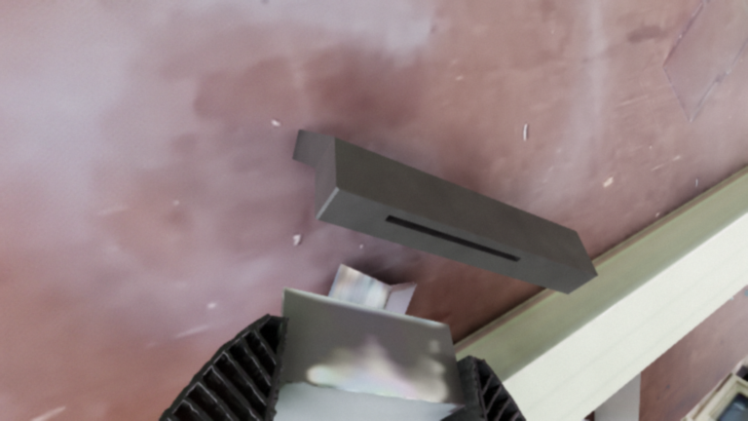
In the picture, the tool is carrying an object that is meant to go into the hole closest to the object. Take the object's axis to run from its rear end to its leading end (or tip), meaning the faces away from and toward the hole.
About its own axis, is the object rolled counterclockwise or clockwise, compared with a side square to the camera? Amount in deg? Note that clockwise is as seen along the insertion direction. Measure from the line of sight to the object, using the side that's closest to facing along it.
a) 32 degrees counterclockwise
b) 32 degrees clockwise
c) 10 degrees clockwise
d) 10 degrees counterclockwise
b
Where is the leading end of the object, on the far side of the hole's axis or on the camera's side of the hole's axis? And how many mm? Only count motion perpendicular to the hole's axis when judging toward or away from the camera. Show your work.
Leading end at [372, 308], hole at [457, 240]
Gap along the axis ≈ 24.3 mm
Pushed straight in, it lands at [366, 244]
Its miss has a component of 11.3 px towards the camera
Scale that way ≈ 1.76 px/mm
Offset = 11.3 / 1.76 = 6.4 mm
=> camera's side, 6.4 mm
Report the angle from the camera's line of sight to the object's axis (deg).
60 degrees
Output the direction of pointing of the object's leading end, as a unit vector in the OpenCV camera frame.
[-0.08, -0.74, 0.67]
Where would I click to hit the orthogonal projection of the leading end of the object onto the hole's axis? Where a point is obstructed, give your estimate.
[474, 302]
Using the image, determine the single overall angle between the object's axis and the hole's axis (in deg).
1 degree
